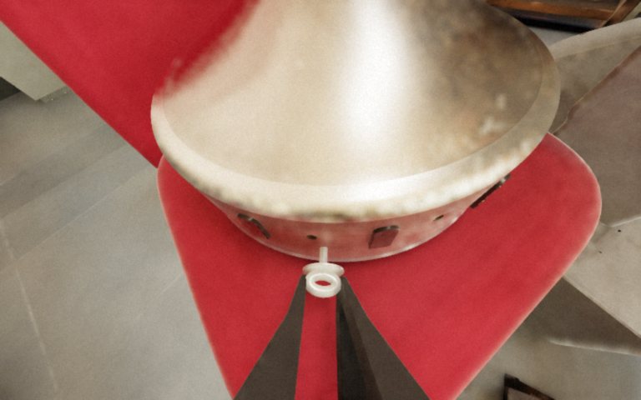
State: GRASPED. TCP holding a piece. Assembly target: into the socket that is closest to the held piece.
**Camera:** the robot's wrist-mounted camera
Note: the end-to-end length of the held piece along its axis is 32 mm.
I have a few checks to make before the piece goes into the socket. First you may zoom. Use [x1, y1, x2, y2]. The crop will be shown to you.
[280, 210, 380, 310]
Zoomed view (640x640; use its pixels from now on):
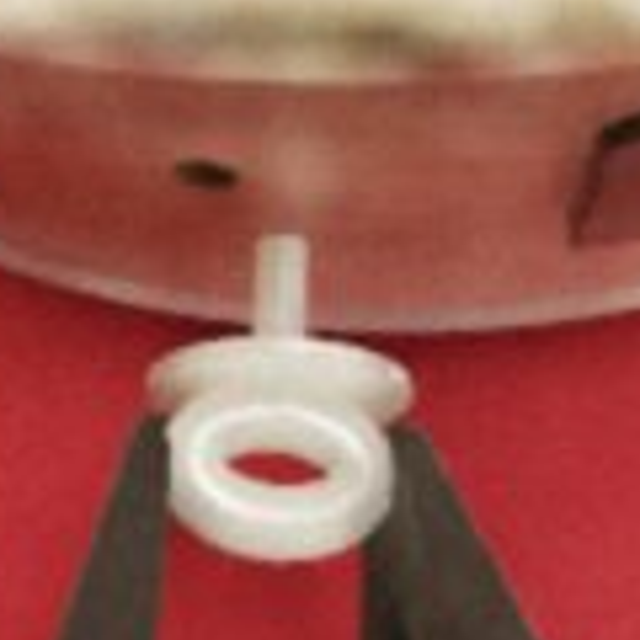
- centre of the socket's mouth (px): (206,176)
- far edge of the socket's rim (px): (206,186)
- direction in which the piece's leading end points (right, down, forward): [0.03, -0.79, 0.61]
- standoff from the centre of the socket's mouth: 3.5 mm
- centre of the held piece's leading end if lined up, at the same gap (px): (201,209)
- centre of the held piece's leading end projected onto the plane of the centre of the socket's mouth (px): (285,213)

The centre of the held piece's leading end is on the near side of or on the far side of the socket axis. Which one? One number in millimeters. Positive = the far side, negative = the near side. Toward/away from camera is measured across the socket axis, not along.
+8.8

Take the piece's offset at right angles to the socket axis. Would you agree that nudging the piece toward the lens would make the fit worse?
No

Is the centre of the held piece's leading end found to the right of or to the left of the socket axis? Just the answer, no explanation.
right

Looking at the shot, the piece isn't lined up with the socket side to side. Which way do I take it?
Left

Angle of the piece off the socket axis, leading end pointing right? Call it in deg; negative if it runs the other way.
-5

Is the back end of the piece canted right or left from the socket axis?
right

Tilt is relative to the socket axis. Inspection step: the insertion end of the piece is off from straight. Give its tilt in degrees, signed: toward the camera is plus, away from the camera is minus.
-9°

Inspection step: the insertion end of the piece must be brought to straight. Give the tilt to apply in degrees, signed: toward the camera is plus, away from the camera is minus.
9°
